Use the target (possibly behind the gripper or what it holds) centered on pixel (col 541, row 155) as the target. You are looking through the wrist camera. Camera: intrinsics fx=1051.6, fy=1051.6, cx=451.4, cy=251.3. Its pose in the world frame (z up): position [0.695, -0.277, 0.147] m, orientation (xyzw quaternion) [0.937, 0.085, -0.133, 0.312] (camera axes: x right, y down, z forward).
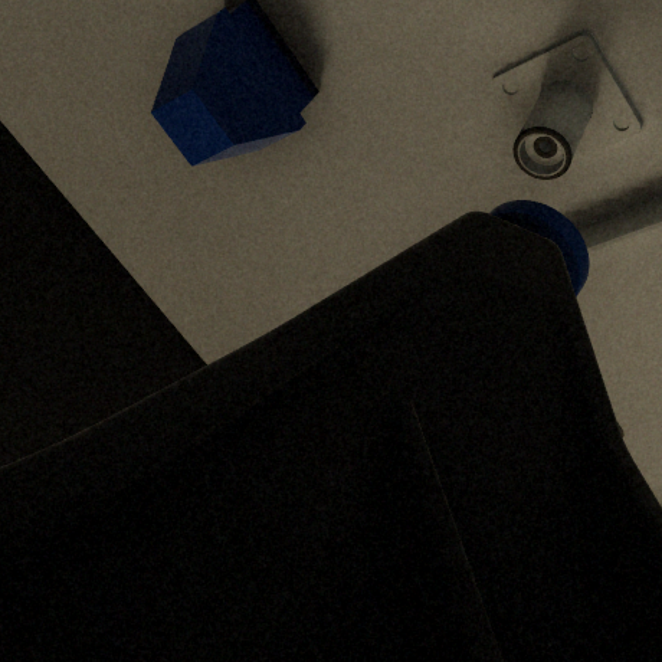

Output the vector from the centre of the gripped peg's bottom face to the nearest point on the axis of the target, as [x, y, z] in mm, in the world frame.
[-4.4, 0.2, 0.0]
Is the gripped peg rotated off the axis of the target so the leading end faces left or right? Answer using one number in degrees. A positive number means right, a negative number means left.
9.6
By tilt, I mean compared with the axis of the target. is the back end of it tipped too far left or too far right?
left
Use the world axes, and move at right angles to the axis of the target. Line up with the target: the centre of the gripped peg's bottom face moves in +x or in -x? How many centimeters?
-x, 0.44 cm
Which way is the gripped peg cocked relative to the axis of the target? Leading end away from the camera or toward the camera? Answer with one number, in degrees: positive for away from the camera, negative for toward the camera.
3.1
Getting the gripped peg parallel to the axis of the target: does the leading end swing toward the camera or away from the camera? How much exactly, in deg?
toward, 3.1 degrees
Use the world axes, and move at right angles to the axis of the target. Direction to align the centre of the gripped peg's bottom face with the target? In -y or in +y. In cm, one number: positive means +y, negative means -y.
0.02
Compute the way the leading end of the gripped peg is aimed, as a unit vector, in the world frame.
[0.15, -0.09, -0.98]
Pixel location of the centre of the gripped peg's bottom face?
(533, 253)
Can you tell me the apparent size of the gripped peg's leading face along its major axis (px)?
120 px
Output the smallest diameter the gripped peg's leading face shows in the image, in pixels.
97 px
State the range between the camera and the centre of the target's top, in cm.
14.7 cm
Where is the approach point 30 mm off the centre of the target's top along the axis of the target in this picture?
(480, 281)
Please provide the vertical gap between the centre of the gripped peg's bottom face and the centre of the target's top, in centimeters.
2.19 cm
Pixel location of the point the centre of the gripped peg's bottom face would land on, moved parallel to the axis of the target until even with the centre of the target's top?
(571, 163)
